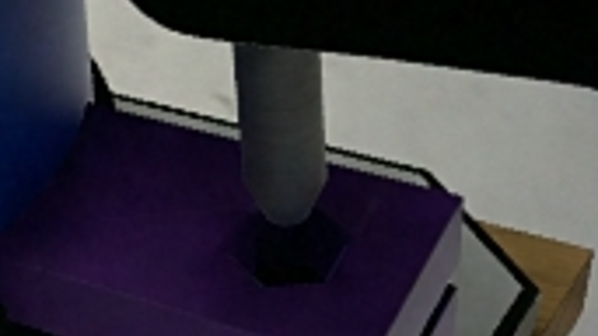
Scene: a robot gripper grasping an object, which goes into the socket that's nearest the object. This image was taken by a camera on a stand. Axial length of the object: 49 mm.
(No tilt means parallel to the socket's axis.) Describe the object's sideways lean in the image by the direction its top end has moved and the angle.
Left, 2°
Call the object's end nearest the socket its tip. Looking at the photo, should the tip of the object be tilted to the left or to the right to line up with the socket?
To the left.
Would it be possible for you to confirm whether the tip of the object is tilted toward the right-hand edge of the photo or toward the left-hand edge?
It is tilted toward the right-hand edge.
